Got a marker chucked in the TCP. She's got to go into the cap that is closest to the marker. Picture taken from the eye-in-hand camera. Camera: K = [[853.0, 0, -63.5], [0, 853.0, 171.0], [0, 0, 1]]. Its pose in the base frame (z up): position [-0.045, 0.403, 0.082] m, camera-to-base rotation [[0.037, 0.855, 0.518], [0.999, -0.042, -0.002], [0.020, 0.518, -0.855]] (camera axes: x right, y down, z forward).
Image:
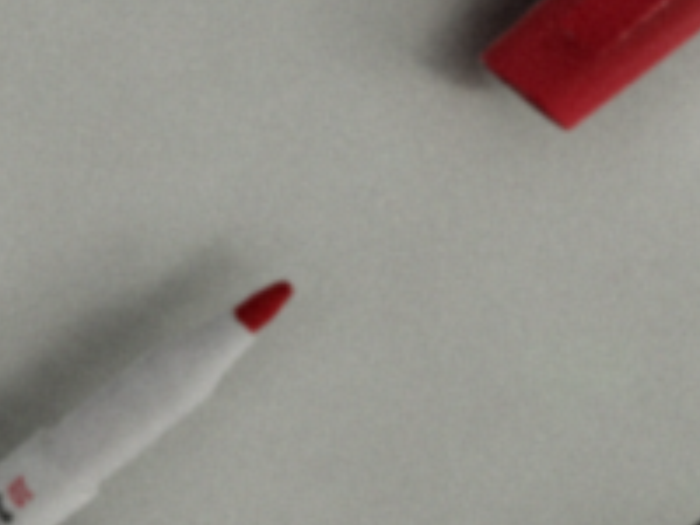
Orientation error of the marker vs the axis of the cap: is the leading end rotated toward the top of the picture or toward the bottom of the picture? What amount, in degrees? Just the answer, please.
down, 1.1°
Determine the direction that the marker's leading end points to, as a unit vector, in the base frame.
[-0.75, 0.67, -0.03]
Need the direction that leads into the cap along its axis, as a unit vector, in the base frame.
[-0.78, 0.62, 0.01]
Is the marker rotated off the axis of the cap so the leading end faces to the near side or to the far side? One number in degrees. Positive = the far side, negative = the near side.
3.6
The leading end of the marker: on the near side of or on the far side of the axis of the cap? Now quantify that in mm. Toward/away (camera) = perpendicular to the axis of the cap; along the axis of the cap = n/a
Can't tell exactly from this view: somewhere between 12.0 mm to the near side and 15.0 mm to the far side. A closer look or another angle would help.
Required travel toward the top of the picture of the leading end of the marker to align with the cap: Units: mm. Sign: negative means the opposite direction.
-0.2
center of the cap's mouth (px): x=521, y=94
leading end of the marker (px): x=290, y=284
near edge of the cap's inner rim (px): x=523, y=92
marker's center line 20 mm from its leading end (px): x=158, y=389
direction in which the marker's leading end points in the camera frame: [0.64, -0.68, -0.37]
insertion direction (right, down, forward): [0.59, -0.69, -0.41]
